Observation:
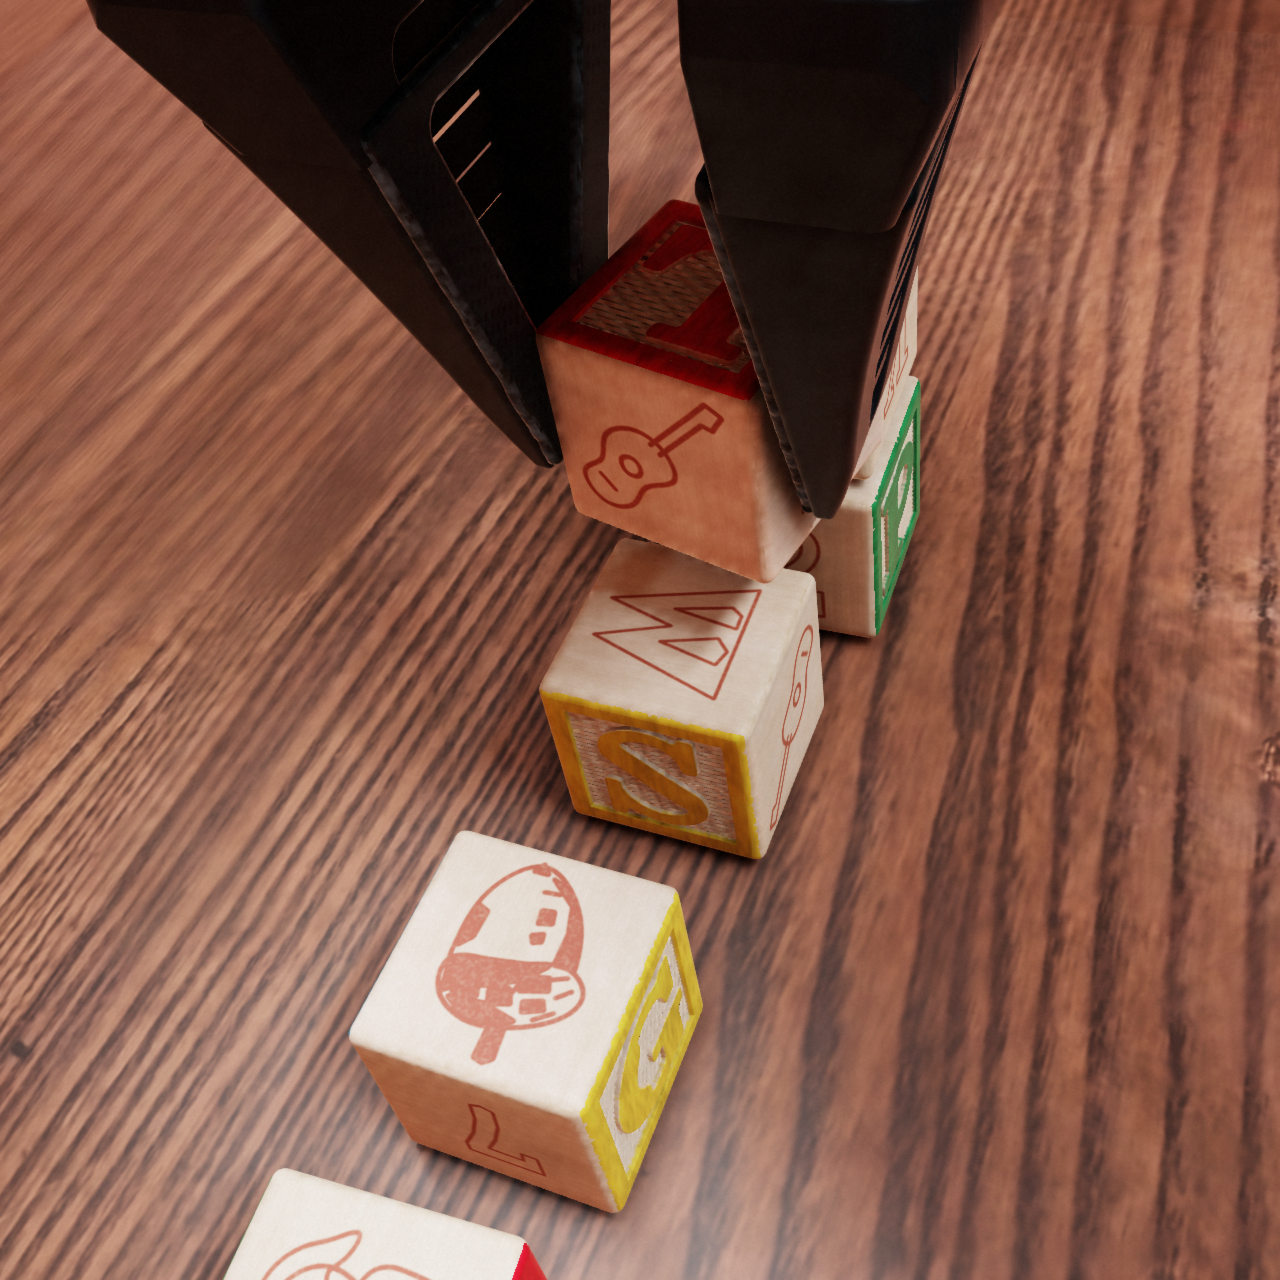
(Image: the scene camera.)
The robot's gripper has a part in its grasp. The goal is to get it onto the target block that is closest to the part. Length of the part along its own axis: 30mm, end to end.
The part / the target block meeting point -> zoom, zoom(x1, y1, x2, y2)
zoom(350, 160, 1110, 920)
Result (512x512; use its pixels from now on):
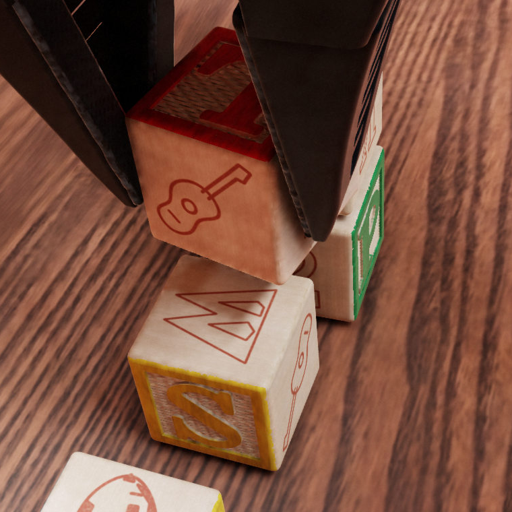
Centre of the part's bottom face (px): [256, 214]
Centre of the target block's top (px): [220, 315]
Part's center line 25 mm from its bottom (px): [242, 109]
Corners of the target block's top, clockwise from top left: [180, 250], [315, 276], [266, 389], [123, 355]
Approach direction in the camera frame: [0.14, 0.65, 0.75]
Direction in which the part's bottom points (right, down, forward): [0.14, 0.65, 0.75]
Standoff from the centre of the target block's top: 17 mm
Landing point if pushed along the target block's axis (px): [263, 274]

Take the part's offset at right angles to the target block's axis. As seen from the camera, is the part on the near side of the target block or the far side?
far

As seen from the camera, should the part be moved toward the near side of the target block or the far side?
near

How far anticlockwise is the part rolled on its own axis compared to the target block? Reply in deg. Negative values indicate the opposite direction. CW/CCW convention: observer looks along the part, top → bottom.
-12

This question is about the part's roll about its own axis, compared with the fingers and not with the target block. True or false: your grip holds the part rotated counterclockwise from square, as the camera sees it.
False

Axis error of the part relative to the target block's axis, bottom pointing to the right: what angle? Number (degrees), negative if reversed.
0
